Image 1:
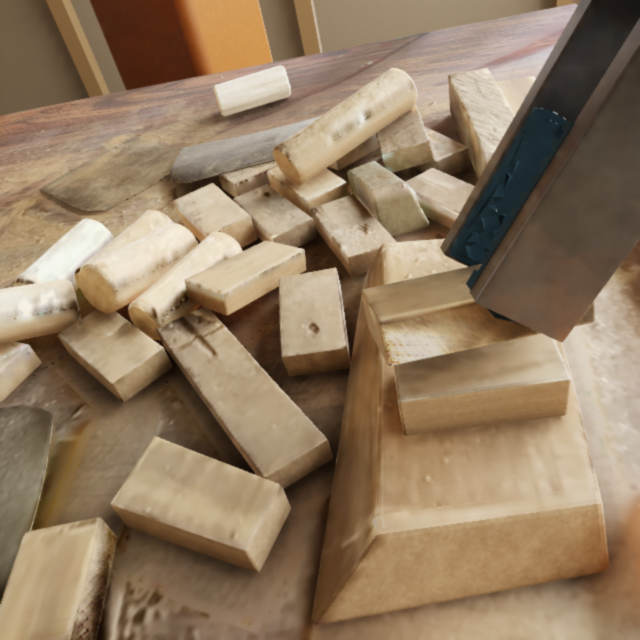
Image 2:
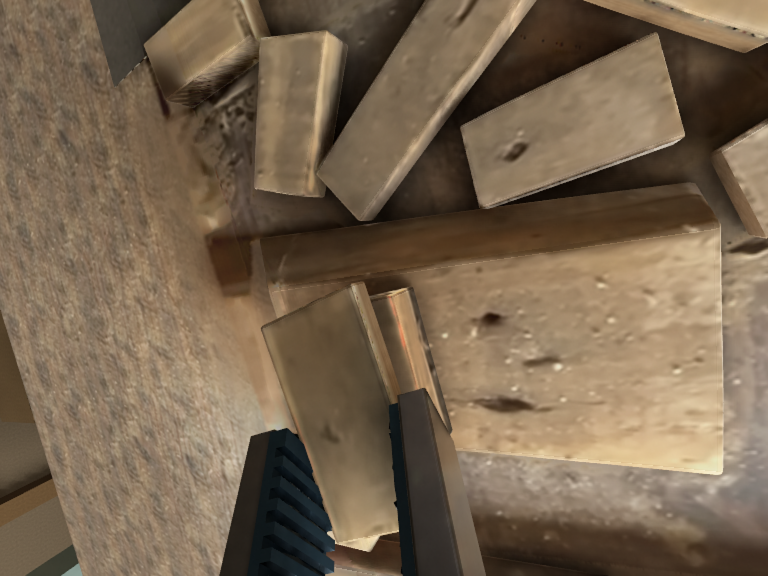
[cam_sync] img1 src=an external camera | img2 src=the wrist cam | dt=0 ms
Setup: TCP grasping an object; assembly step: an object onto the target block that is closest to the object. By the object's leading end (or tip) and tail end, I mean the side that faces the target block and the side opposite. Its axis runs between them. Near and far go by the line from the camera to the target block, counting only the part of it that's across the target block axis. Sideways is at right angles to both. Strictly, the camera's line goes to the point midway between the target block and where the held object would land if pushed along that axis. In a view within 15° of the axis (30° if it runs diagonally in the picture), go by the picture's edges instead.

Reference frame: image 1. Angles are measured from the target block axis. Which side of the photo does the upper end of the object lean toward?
The left.
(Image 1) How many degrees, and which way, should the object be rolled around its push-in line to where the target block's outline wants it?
4° clockwise.
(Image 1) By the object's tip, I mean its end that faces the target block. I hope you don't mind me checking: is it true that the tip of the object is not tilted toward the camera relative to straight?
No
